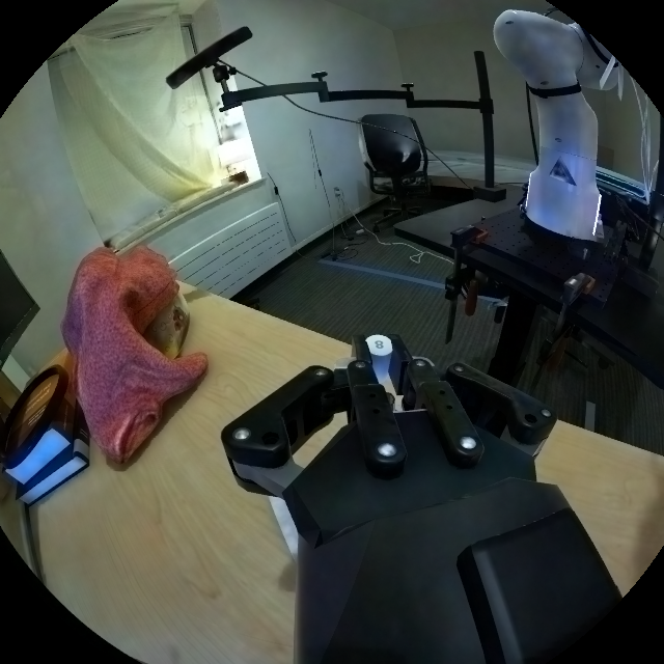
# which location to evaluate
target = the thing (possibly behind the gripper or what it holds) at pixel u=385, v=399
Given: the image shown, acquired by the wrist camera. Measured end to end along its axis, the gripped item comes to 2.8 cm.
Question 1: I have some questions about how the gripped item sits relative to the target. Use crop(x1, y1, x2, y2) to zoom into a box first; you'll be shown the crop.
crop(310, 320, 420, 430)
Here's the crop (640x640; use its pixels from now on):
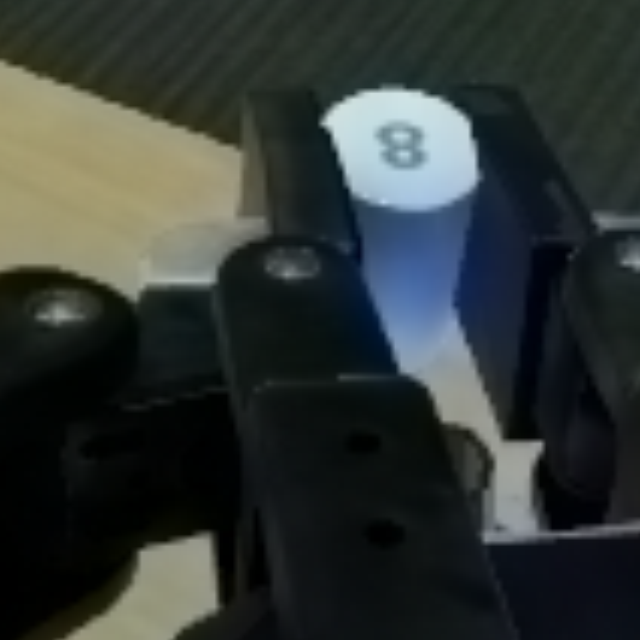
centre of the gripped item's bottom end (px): [368, 317]
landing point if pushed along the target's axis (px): [379, 418]
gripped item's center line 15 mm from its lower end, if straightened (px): [357, 226]
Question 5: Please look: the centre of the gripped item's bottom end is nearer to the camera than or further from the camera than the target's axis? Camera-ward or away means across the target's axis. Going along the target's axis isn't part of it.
further
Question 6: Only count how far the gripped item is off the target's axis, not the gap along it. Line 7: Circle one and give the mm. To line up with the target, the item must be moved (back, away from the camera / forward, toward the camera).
Forward, toward the camera, 7.8 mm
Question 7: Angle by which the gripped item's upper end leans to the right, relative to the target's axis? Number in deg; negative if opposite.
12
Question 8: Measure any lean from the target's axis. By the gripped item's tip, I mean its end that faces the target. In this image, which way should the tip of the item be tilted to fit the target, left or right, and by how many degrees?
Right, 12 degrees
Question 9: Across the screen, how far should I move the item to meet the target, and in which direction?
6.2 mm to the right
